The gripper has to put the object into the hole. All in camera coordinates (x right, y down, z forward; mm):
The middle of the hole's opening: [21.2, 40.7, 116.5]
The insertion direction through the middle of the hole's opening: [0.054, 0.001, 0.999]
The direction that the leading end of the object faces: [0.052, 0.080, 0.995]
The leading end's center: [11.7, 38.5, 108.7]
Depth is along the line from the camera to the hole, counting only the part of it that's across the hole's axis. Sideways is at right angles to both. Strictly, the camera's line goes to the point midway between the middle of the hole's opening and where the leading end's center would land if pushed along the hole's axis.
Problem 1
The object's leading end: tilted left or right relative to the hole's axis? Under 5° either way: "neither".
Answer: neither
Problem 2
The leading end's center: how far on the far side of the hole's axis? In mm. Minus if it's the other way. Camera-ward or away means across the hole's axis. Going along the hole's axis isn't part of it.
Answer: -4.5
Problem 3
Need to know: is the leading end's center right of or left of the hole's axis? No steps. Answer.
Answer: left
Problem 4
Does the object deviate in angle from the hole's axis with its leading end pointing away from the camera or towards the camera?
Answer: away
